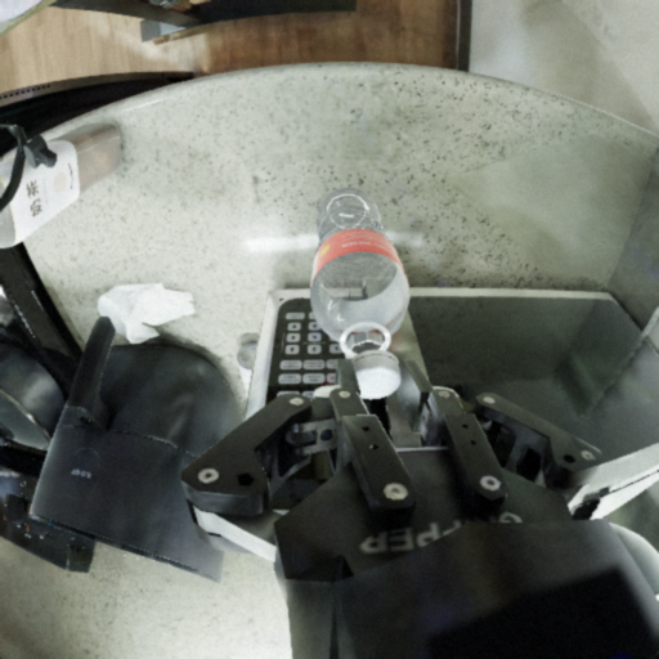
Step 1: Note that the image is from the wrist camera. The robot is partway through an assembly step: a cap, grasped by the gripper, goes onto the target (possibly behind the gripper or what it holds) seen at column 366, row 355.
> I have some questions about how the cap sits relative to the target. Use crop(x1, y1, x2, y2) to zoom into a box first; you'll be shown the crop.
crop(300, 300, 430, 430)
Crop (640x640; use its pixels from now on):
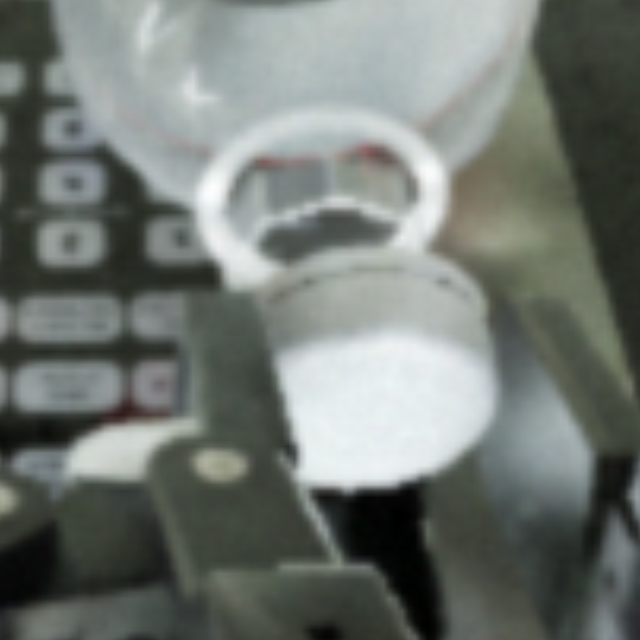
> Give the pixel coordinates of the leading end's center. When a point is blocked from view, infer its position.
(358, 332)
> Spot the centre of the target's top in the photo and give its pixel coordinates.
(328, 272)
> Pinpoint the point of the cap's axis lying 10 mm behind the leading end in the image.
(369, 405)
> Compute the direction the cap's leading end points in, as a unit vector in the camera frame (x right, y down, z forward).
[-0.02, -0.68, 0.73]
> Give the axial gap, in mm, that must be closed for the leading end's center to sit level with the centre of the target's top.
6.6 mm
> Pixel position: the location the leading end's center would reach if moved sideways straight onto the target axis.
(334, 317)
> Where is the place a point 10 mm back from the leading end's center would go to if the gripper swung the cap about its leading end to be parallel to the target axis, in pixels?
(369, 404)
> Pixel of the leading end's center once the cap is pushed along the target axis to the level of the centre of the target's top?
(352, 287)
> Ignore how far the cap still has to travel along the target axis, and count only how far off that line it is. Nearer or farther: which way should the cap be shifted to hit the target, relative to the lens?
Nearer
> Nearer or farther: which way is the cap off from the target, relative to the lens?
Farther
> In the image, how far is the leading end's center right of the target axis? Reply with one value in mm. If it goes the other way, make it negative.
2.4
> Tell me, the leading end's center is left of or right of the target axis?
Right
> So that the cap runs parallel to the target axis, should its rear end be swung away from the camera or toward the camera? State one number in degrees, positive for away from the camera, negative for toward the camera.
-0.6
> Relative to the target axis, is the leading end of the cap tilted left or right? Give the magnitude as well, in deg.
Left, 0.1°
